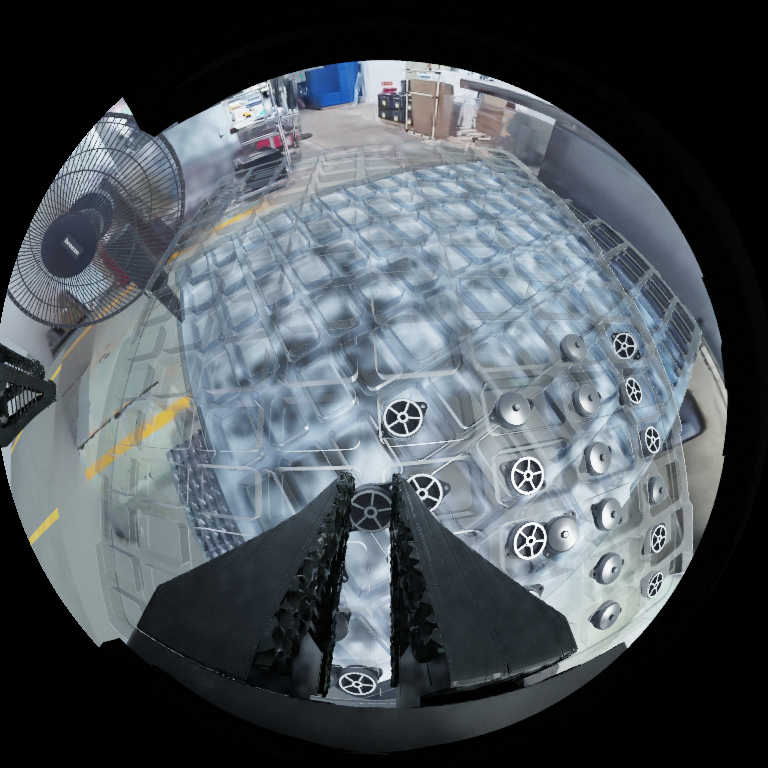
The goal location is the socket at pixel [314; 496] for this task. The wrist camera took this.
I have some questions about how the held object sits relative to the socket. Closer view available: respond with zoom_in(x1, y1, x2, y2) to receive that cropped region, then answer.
zoom_in(290, 340, 600, 650)
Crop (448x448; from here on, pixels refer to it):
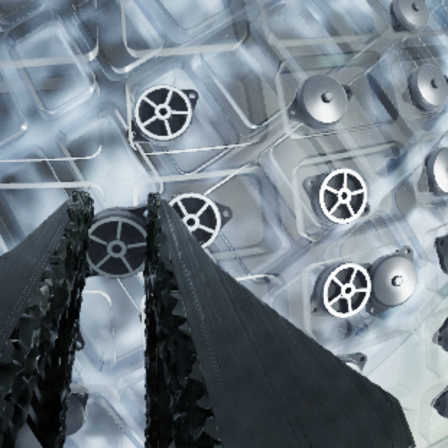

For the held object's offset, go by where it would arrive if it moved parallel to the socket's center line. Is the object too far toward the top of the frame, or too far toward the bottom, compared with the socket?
Too far toward the bottom

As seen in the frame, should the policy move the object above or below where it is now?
Above

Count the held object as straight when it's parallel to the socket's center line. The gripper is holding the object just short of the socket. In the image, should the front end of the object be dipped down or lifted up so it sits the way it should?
down

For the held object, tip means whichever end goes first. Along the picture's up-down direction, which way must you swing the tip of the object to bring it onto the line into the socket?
Downward
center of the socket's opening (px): x=34, y=226
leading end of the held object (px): x=118, y=239
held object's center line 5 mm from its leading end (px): x=117, y=246
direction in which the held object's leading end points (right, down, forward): [0.01, 0.08, 1.00]
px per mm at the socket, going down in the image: 3.3
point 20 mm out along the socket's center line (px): x=11, y=227
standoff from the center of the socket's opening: 5 mm
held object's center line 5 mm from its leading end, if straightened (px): x=116, y=240
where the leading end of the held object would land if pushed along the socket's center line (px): x=119, y=238
